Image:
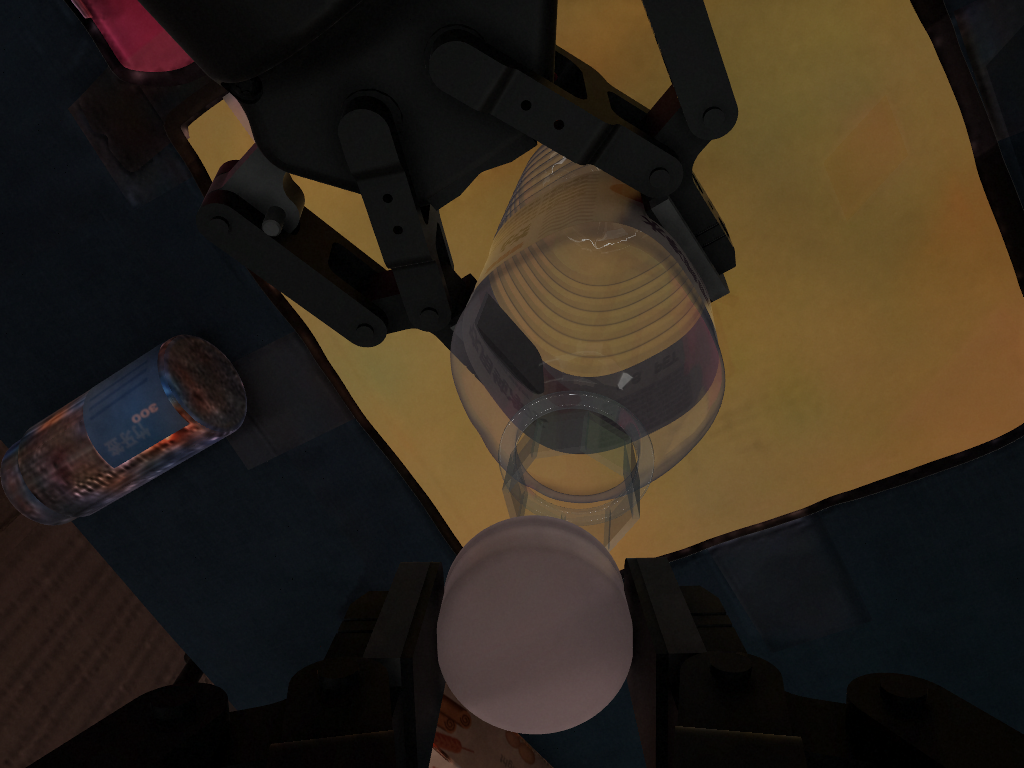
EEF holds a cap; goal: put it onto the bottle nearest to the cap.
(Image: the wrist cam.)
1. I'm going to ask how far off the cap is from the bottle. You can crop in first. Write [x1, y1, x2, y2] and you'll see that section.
[330, 378, 720, 768]
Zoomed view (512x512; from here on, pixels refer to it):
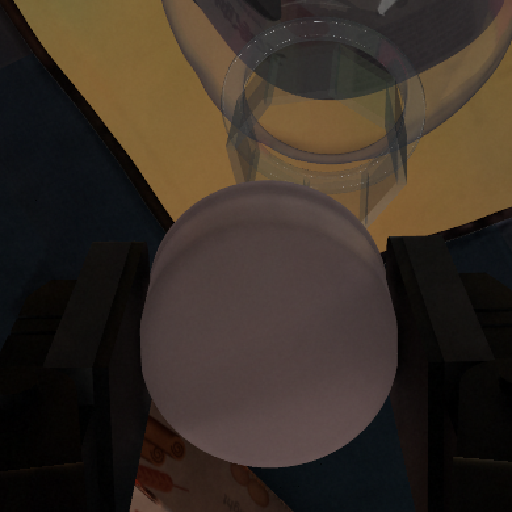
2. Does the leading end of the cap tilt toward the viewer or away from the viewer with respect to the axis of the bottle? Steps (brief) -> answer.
Leading end at (268, 294)
10 mm back along its center line: (268, 326)
If it were straight, that would be at (259, 346)
The difference has a component of 18.3 px toward the viewer
At about 6.0 px/mm, that's 18.3 / 6.0 = 3.1 mm
Its back end leans asin(3.1 / 10) = 18° that way, so its leading end points away from the viewer
Answer: Away
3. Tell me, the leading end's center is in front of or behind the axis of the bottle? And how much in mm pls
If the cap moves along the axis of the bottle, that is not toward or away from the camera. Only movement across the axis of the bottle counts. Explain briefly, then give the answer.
Leading end at (268, 294), bottle at (316, 165)
Gap along the axis ≈ 19.9 mm
Pushed straight on, it lands at (282, 205)
Its miss has a component of 44.0 px away from the viewer
Scale that way ≈ 5.57 px/mm
Offset = 44.0 / 5.57 = 7.9 mm
Answer: 7.9 mm behind
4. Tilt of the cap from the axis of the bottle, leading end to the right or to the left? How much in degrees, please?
4° left
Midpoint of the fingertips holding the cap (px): (268, 330)
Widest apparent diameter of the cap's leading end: 239 px
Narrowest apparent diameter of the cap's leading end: 224 px
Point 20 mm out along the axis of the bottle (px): (304, 253)
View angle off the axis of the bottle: 35°
